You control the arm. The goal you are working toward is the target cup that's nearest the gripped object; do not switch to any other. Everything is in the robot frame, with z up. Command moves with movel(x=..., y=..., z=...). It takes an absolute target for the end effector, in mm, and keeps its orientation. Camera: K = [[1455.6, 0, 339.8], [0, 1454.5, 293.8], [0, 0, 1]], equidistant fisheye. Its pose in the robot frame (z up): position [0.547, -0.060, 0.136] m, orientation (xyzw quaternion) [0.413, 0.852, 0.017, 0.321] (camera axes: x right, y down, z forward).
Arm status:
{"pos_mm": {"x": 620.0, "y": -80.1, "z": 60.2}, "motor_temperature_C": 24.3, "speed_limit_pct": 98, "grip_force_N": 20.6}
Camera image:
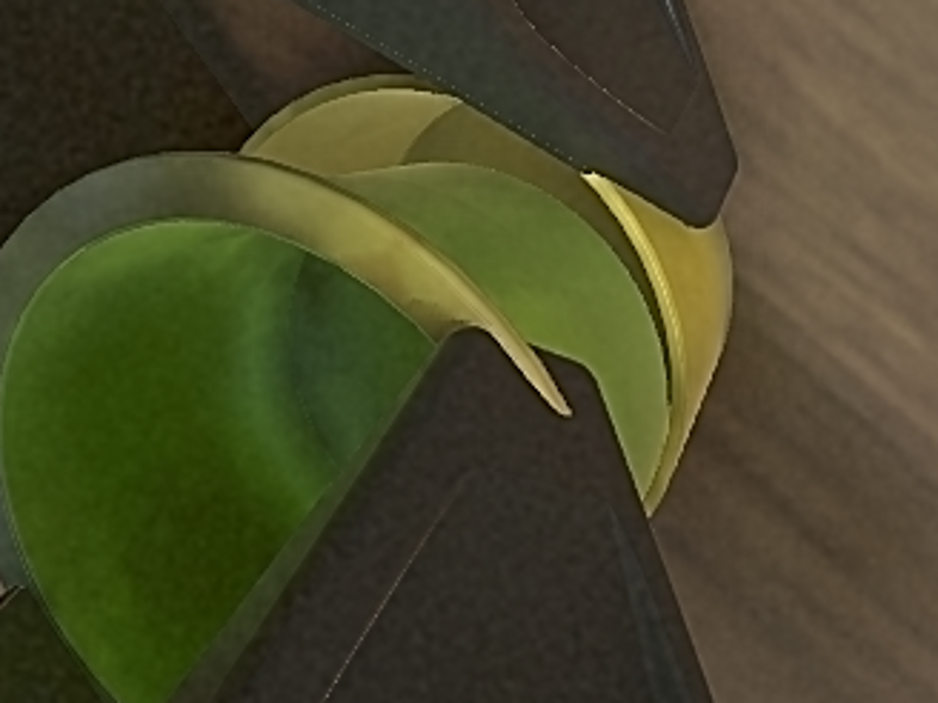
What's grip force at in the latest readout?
20.6 N
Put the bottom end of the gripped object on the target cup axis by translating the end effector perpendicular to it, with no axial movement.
movel(x=622.6, y=-84.6, z=60.2)
